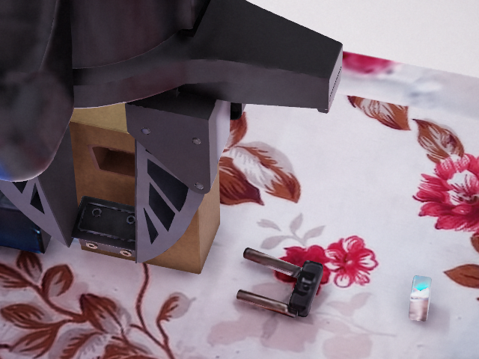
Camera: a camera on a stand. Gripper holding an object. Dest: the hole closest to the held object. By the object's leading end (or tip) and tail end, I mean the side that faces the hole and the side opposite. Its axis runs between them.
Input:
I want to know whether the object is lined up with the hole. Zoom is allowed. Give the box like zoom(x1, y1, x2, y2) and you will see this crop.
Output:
zoom(60, 110, 210, 260)
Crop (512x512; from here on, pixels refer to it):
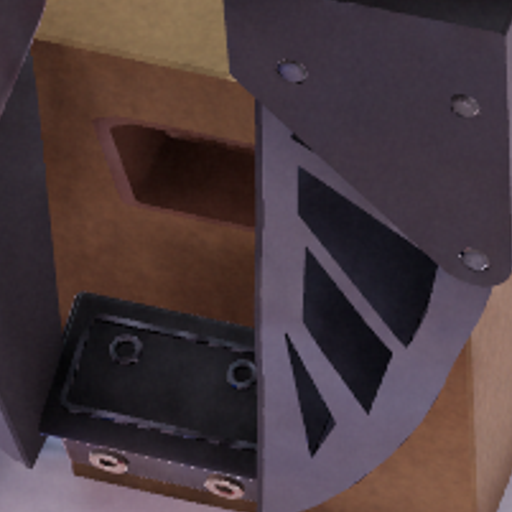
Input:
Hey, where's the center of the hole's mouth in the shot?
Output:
(241, 186)
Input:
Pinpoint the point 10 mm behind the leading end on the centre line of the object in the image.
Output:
(179, 425)
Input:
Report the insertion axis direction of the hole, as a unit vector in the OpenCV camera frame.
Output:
[0.28, -0.71, 0.64]
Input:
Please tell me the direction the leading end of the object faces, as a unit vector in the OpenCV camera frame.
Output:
[0.26, -0.88, 0.40]
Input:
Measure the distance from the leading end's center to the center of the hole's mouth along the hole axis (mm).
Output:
10.1
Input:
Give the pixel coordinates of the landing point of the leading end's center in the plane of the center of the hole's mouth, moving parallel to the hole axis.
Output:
(242, 261)
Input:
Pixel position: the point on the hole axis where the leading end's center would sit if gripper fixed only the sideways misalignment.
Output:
(208, 259)
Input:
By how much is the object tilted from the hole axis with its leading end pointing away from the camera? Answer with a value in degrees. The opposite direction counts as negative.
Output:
-16
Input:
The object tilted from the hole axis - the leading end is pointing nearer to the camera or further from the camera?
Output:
nearer
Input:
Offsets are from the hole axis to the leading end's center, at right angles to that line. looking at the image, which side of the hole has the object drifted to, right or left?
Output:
right
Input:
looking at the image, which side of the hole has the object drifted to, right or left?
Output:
right
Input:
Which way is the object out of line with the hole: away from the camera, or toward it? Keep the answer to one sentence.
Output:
It is out of line away from the camera.
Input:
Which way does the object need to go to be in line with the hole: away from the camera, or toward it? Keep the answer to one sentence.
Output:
It needs to go toward the camera.
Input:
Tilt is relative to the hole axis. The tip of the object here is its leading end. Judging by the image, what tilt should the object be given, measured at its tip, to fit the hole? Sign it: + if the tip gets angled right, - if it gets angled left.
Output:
6°
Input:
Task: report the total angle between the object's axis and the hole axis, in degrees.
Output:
17
